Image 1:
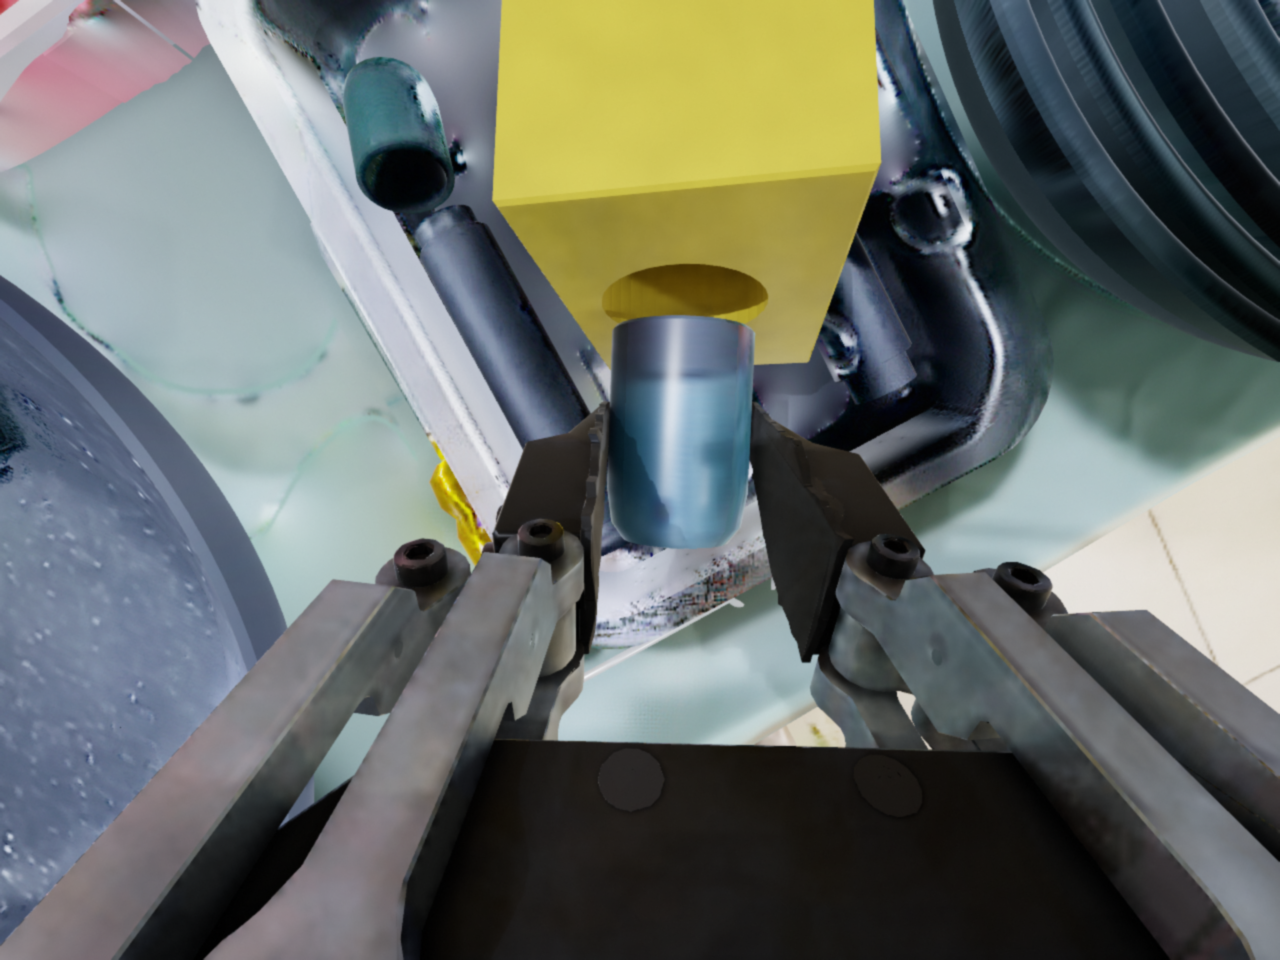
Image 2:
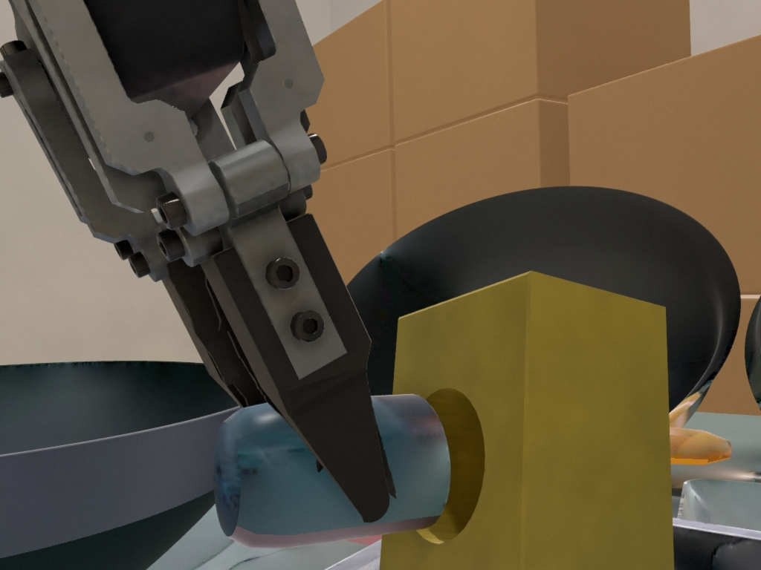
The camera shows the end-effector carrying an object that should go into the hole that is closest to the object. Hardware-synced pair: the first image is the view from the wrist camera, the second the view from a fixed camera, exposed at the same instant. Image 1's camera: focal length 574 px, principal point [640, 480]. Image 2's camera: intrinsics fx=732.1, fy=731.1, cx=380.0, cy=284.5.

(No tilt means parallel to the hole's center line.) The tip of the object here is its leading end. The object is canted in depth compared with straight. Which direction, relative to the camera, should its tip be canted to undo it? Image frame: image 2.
Away from the camera
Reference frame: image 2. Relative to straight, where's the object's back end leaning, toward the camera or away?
It's leaning away from the camera.
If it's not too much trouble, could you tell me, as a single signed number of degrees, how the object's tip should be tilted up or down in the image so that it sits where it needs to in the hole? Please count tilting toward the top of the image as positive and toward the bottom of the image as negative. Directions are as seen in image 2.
-10°
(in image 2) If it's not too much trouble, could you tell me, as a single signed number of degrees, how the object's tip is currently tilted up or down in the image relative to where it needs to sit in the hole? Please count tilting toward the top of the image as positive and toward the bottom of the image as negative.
+10°
